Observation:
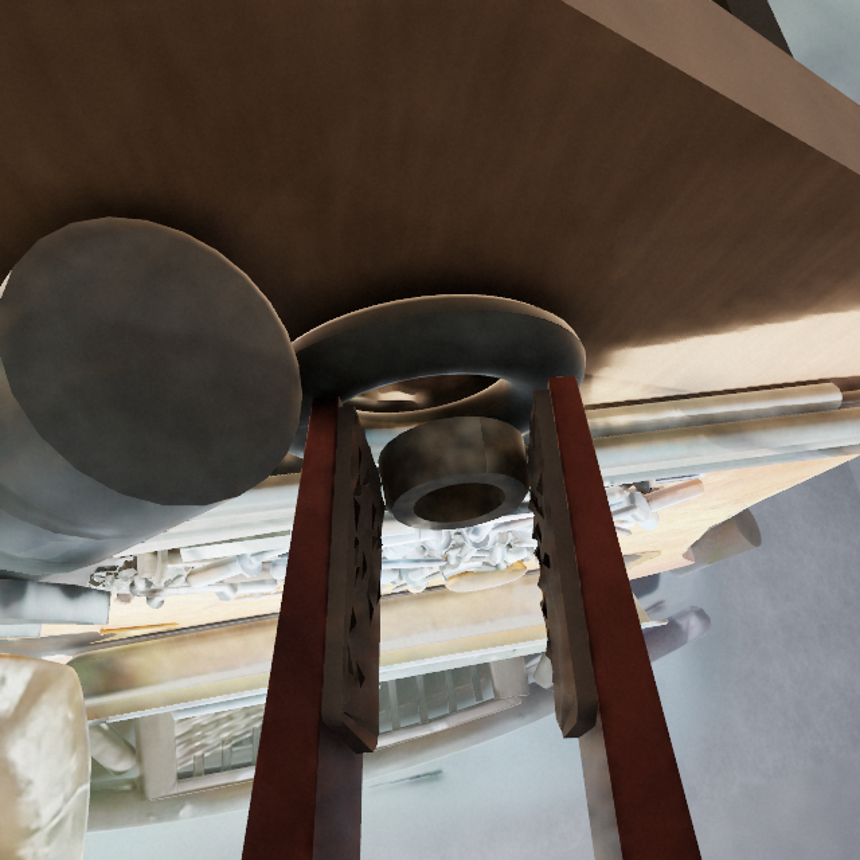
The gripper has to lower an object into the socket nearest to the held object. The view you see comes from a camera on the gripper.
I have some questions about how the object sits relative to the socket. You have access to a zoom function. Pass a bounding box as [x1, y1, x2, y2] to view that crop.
[240, 250, 660, 670]
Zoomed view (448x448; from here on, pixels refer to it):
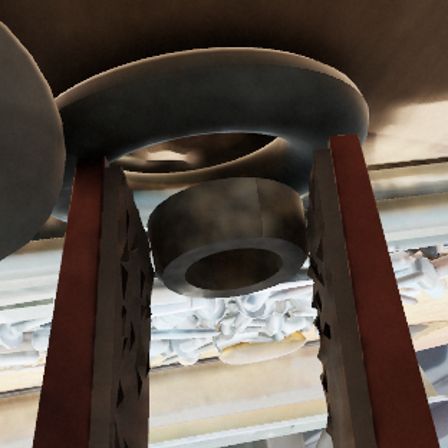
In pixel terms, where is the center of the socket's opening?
(198, 184)
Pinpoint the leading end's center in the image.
(225, 218)
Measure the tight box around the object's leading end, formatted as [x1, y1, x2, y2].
[146, 177, 302, 253]
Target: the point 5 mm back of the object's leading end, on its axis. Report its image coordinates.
(230, 249)
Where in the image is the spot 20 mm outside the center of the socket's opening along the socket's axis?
(220, 320)
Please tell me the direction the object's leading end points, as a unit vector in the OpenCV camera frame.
[-0.13, -0.86, 0.50]
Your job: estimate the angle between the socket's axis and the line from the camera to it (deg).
70
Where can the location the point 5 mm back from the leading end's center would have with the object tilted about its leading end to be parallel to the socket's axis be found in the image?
(230, 251)
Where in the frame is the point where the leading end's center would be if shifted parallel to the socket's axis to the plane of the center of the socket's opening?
(219, 186)
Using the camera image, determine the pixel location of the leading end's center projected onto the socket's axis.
(203, 218)
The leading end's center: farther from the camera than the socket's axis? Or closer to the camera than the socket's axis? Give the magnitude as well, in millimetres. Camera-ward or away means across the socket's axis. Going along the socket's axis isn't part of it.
2.2 mm farther
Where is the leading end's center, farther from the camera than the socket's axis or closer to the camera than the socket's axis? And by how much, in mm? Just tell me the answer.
2.2 mm farther
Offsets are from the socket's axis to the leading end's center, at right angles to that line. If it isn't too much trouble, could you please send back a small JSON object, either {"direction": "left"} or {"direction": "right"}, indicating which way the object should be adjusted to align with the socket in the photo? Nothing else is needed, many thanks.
{"direction": "left"}
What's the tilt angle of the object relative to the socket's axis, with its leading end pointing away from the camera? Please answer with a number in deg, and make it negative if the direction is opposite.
11
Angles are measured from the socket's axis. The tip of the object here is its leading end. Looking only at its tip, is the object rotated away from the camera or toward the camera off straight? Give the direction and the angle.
Away from the camera, 11°
